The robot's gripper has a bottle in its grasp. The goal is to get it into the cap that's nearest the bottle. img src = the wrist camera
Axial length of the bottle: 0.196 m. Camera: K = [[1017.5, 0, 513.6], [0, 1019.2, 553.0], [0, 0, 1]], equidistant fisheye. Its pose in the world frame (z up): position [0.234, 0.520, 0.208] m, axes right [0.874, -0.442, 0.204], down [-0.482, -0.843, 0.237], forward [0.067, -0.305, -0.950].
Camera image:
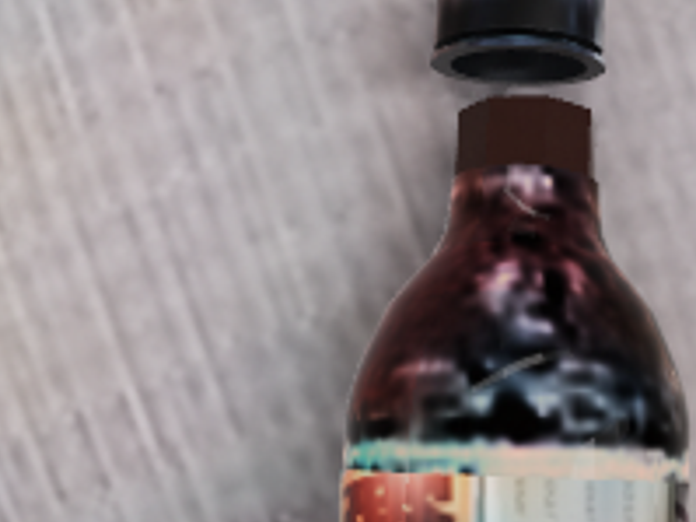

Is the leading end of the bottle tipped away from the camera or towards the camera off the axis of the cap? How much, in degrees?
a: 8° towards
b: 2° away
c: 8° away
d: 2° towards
c
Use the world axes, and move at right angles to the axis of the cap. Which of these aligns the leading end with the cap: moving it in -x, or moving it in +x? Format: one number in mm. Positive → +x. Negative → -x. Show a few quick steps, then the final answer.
Move right ≈ -2.1 mm, along [0.86, -0.47, 0.21]
Move away from the camera ≈ -3.3 mm, along [0.18, -0.11, -0.98]
x: -2.1 × 0.86 + -3.3 × 0.18 = -2.4 mm
So: -2.4
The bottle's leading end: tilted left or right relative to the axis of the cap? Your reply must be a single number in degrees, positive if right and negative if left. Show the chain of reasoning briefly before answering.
Leading end at [528, 118]
50 mm back along its center line: [519, 391]
If it were straight, that would be at [519, 391]
The difference has a component of 1.0 px left
At about 5.63 px/mm, that's 1.0 / 5.63 = 0.2 mm
Its rear end leans asin(0.2 / 50) = 0° that way
So: 0
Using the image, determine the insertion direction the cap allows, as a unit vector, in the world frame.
[0.48, 0.88, -0.01]
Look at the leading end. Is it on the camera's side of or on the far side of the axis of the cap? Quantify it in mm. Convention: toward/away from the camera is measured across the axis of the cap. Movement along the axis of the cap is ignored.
Unclear from this view: probably between 0.0 mm and 12.0 mm to the far side. I'd look again from closer, or from another side.
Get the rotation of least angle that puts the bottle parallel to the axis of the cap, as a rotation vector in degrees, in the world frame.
[7, -4, 2]
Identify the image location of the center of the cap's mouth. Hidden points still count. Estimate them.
[518, 66]
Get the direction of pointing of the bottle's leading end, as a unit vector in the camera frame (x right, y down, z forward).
[0.03, -1.00, -0.09]
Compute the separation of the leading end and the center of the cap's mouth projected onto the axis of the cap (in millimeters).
8.8
